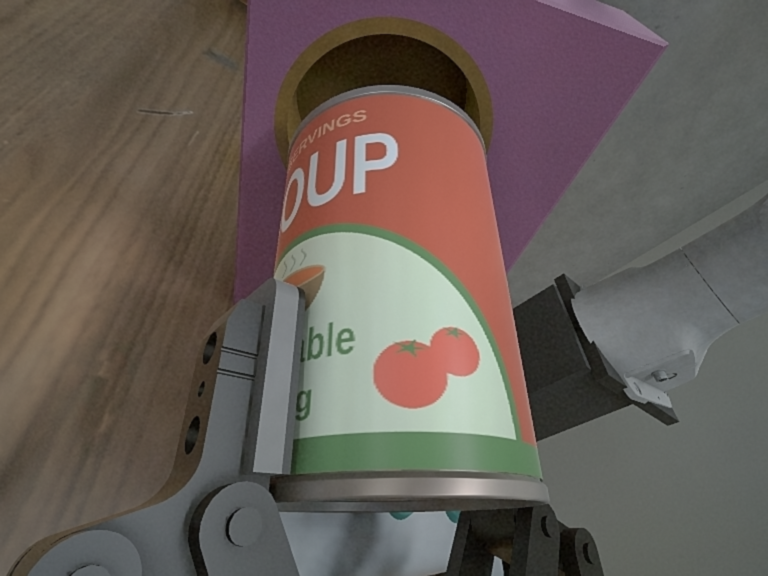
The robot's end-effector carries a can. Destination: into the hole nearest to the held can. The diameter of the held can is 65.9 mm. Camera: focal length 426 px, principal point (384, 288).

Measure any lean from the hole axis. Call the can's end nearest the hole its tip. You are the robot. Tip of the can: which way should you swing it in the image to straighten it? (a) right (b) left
b
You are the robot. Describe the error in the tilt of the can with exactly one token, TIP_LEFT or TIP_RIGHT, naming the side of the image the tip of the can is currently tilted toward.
TIP_RIGHT
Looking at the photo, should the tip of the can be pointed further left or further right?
It should be pointed further left.
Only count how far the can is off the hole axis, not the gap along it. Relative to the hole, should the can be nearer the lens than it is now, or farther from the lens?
Nearer
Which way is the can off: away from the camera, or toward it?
away
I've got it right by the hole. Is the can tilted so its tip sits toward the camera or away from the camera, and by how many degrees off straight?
Tip toward the camera, 13°
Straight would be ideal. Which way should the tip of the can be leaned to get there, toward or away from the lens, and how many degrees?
Away from the lens, 13°
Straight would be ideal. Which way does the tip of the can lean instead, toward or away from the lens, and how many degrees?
Toward the lens, 13°
